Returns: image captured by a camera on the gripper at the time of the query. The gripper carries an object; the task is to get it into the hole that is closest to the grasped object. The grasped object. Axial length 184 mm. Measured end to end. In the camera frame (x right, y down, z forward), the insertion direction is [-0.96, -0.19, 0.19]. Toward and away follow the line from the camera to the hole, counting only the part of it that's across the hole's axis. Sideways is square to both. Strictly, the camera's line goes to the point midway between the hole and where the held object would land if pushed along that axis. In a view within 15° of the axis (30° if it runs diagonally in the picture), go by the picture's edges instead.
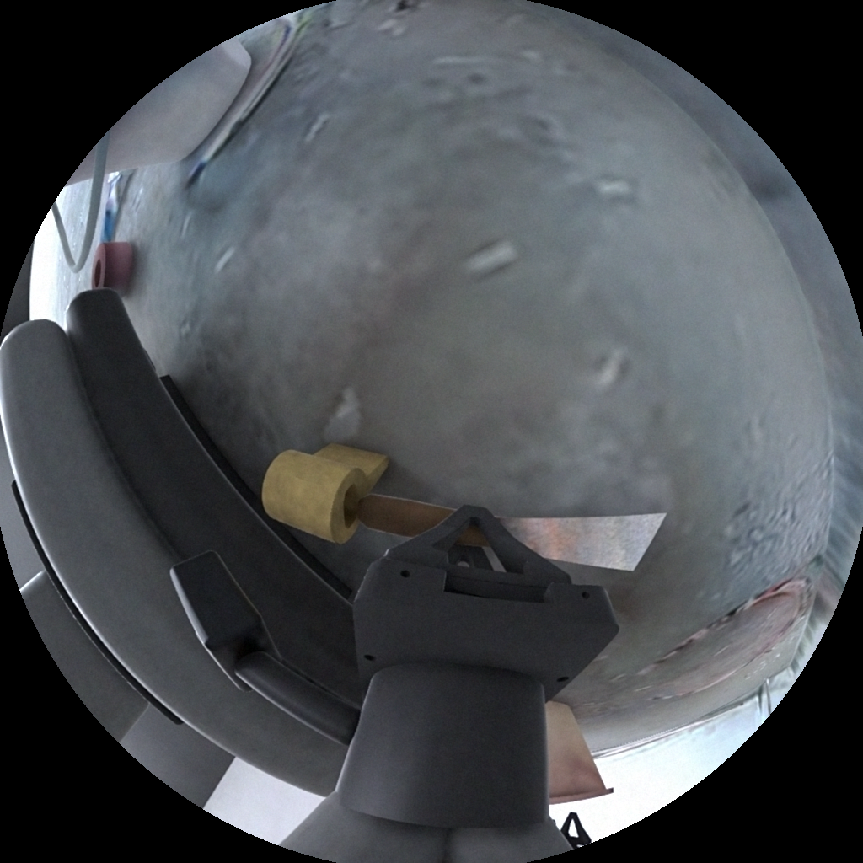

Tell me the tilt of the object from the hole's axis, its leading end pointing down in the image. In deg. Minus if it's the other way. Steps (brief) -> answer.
Leading end at [359, 509]
50 mm back along its center line: [445, 525]
If it were straight, that would be at [443, 531]
The difference has a component of 6.6 px up in the image
At about 1.79 px/mm, that's 6.6 / 1.79 = 3.7 mm
Its rear end leans asin(3.7 / 50) = 4° that way, so its leading end points down in the image
Answer: 4
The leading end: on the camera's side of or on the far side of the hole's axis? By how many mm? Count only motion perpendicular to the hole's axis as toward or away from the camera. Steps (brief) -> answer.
Leading end at [359, 509], hole at [350, 506]
Gap along the axis ≈ 0.8 mm
Pushed straight in, it lands at [358, 509]
Its miss has a component of 8.1 px away from the camera
Scale that way ≈ 0.66 px/mm
Offset = 8.1 / 0.66 = 12.3 mm
Answer: Far side, 12.3 mm
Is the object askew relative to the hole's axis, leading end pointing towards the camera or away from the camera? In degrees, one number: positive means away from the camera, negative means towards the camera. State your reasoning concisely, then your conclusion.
If it were straight, the object would be seen about 69° from end-on
It's seen about 74° from end-on
Its rear end leans 74 - 69 = 5° away from the camera, so its leading end points towards the camera
Answer: -5
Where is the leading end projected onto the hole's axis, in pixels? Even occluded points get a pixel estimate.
[352, 506]
